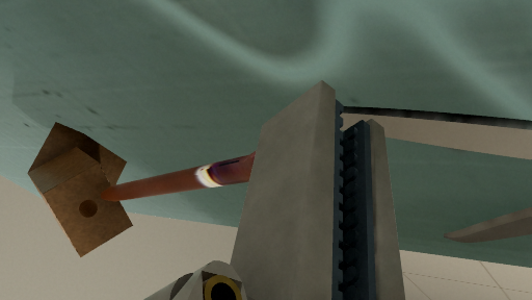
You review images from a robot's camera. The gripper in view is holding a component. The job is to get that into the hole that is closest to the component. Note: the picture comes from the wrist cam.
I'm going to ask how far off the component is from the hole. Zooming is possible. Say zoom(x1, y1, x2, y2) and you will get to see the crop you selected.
zoom(20, 160, 130, 270)
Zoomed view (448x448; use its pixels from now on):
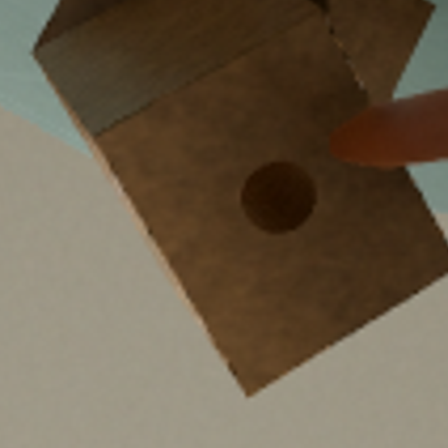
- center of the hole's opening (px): (279, 197)
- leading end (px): (344, 143)
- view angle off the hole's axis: 18.4 degrees
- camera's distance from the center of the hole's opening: 26.3 cm
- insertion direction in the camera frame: [-0.48, -0.15, 0.87]
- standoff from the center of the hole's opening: 2 mm
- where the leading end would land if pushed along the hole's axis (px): (339, 138)
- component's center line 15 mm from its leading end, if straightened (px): (381, 175)
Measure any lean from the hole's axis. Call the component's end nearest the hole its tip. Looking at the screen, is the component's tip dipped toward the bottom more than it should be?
Yes
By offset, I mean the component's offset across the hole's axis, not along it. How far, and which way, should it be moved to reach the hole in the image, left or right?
7 mm left
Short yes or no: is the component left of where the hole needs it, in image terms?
No
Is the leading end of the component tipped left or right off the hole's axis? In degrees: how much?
6.4 degrees left
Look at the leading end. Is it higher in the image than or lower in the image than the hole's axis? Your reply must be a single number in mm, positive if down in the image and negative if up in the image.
-5
